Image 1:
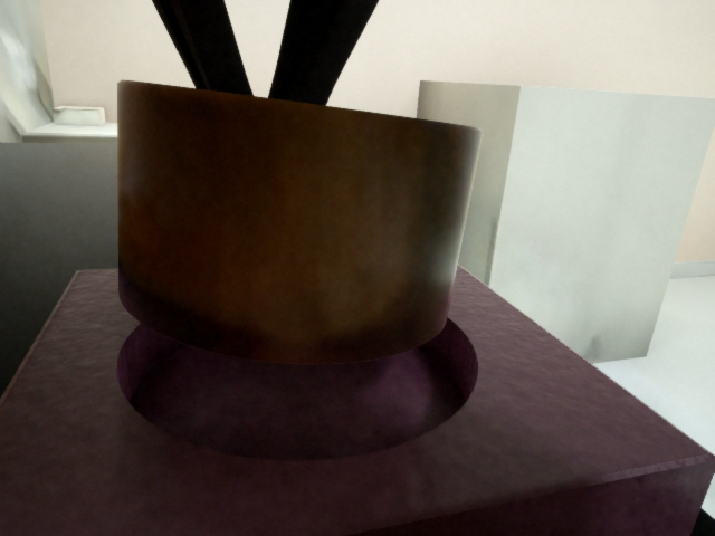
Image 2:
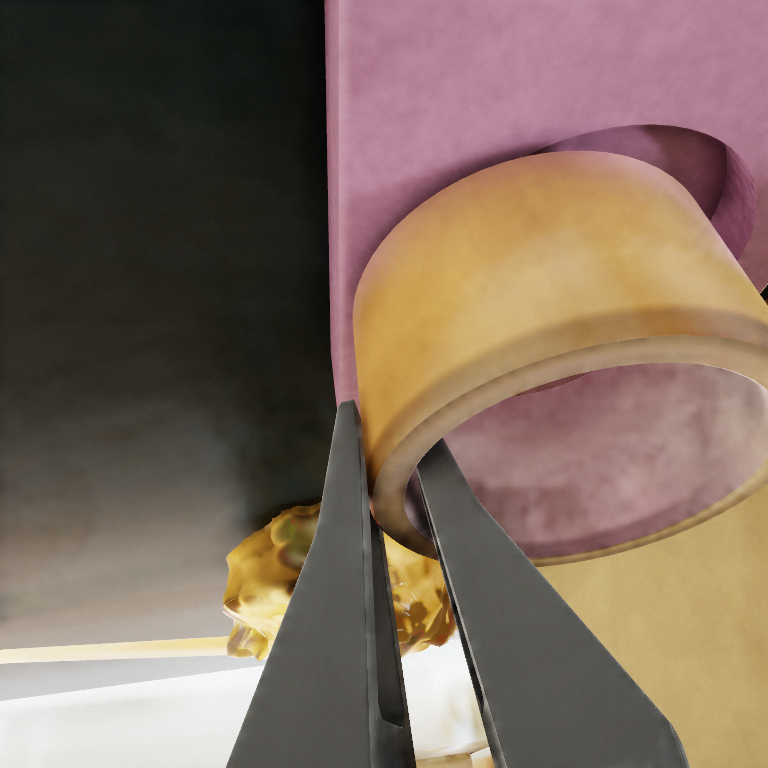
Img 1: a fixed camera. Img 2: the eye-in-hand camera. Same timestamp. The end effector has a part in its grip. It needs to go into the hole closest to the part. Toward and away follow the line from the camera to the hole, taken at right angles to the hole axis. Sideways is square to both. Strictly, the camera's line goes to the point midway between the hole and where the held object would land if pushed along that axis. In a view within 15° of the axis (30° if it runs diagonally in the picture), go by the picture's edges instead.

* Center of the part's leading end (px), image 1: (290, 290)
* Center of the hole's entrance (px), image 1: (304, 339)
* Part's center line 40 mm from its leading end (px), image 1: (305, 138)
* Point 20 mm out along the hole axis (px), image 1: (306, 264)
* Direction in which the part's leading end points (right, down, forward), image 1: [-0.13, 0.95, 0.28]
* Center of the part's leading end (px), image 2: (525, 308)
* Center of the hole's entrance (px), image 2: (574, 279)
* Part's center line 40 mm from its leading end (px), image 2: (573, 448)
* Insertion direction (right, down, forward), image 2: [-0.13, -0.82, 0.55]
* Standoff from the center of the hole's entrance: 0.7 cm
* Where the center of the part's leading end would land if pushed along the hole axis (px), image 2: (518, 286)
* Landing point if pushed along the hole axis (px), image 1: (290, 315)
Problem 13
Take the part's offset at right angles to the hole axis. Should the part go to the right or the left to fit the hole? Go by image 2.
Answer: It should go to the right.
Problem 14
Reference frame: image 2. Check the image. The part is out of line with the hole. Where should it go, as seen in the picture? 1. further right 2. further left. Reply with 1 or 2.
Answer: 1
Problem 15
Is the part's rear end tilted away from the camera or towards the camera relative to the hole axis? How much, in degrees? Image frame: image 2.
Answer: Towards, 6 deg
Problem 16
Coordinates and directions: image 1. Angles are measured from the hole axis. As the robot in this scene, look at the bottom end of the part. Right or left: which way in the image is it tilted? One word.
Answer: left
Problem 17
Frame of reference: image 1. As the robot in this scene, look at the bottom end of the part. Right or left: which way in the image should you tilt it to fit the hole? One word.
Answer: right
